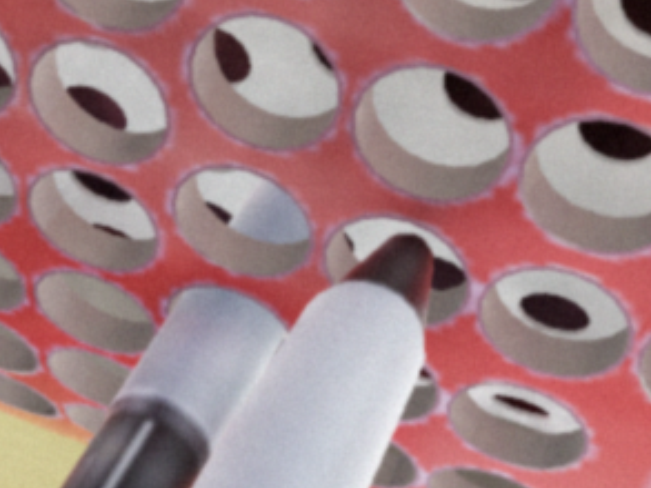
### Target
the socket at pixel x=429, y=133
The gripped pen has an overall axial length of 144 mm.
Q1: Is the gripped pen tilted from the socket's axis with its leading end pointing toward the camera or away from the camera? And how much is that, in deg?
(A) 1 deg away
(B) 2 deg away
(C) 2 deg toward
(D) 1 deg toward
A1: B

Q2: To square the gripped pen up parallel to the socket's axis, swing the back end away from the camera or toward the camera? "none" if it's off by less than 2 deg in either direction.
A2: Away
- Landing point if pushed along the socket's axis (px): (420, 229)

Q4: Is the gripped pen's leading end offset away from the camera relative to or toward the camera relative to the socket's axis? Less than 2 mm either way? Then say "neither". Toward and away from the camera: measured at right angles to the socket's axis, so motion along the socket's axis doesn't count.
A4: Away

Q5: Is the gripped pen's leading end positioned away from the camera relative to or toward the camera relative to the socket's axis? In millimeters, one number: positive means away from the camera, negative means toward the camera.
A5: 10
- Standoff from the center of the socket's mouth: 2 mm
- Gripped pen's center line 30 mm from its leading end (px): (287, 478)
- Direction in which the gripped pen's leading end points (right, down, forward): [0.38, -0.50, 0.78]
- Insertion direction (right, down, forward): [0.35, -0.55, 0.76]

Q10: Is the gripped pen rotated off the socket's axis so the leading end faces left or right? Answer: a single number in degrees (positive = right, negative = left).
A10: 3
